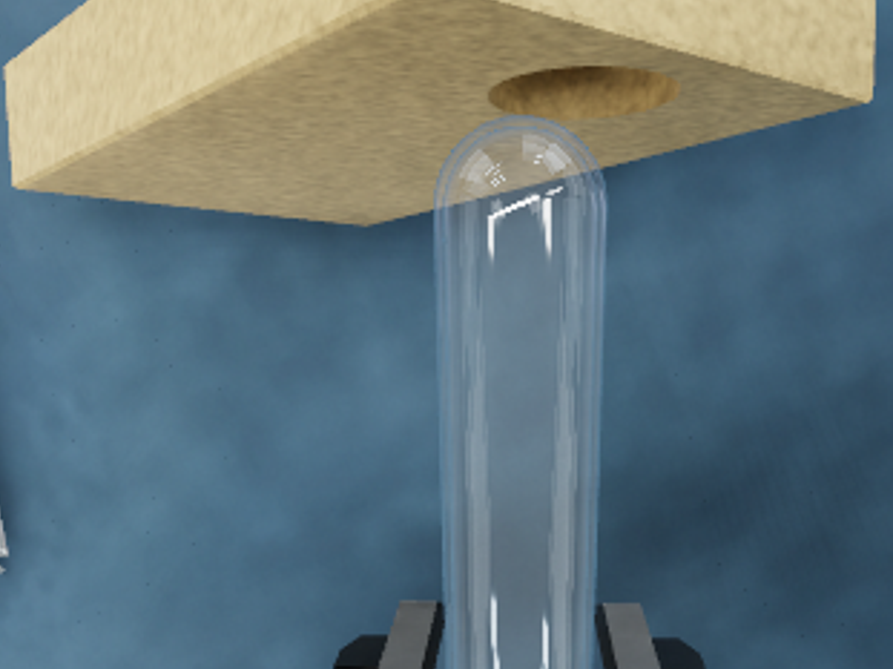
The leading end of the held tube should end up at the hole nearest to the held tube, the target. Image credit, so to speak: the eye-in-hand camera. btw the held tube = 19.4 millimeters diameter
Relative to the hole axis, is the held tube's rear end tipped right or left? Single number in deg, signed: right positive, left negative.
-1

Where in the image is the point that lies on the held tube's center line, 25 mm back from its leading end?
[519, 344]

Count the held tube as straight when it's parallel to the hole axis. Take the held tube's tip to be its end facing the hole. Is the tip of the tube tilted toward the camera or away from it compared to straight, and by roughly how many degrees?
Toward the camera, 16°

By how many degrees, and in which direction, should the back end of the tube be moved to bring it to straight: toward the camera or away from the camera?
16°, toward the camera

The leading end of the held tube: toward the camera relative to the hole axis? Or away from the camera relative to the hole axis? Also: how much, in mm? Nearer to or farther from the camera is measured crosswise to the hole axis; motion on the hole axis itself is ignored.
4.2 mm toward

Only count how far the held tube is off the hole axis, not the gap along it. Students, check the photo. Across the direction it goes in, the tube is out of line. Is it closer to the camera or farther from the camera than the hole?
Closer

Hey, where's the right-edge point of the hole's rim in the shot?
[680, 91]

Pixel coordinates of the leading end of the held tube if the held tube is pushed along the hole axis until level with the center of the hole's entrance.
[520, 86]

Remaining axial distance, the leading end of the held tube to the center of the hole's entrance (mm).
3.0 mm

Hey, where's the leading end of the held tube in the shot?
[520, 115]

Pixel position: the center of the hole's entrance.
[583, 94]

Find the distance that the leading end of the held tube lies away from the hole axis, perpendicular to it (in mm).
8.1
